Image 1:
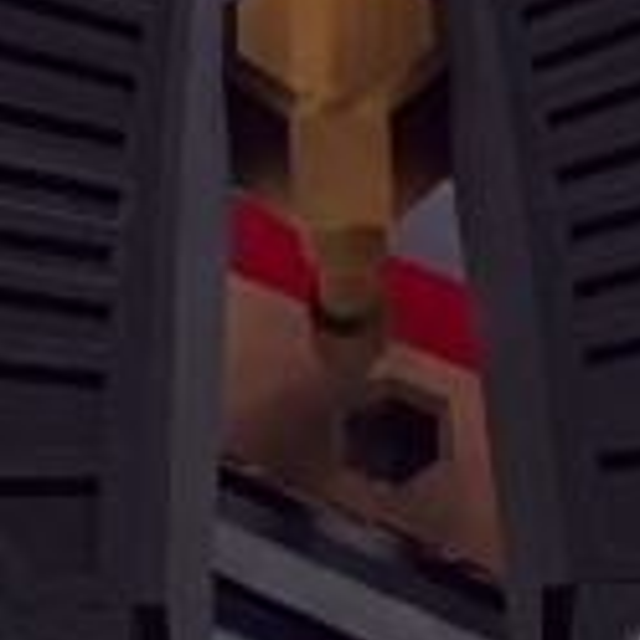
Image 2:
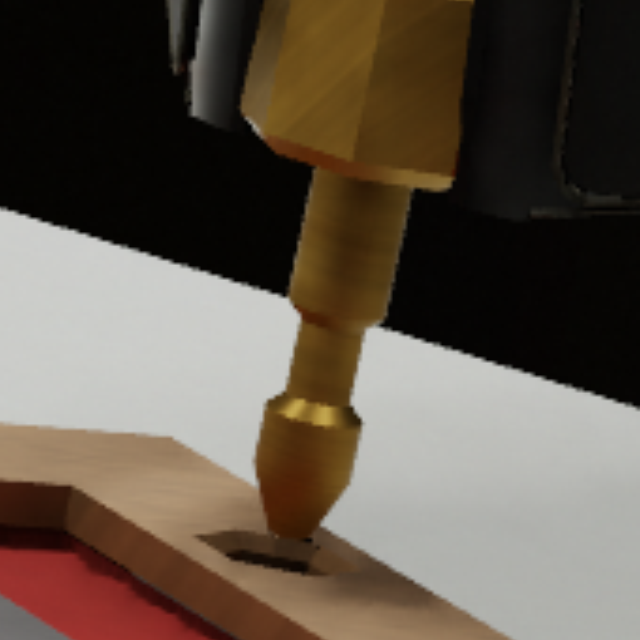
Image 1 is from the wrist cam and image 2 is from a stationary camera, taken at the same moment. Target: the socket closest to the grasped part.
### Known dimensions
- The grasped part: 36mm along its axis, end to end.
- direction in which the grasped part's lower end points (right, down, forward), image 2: [-0.21, 0.95, 0.22]
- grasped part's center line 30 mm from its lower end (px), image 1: (337, 89)

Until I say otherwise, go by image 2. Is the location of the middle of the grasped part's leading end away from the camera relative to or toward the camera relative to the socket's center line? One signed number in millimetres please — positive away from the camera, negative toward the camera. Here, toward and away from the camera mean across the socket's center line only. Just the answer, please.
-4.8
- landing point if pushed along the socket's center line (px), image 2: (281, 571)

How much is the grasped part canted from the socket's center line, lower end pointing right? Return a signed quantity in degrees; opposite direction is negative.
0

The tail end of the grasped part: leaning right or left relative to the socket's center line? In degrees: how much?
0°
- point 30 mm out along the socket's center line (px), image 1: (387, 156)
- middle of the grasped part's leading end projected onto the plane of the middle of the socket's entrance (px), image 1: (352, 388)
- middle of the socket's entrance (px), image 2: (277, 553)
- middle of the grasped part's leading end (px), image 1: (352, 370)
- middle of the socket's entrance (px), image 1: (391, 431)
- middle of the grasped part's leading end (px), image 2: (288, 536)
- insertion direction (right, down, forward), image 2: [-0.20, 0.96, 0.21]
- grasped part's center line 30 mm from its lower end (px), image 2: (389, 53)
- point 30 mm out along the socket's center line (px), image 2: (374, 73)

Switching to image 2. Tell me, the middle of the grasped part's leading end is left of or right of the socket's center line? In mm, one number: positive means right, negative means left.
0.5
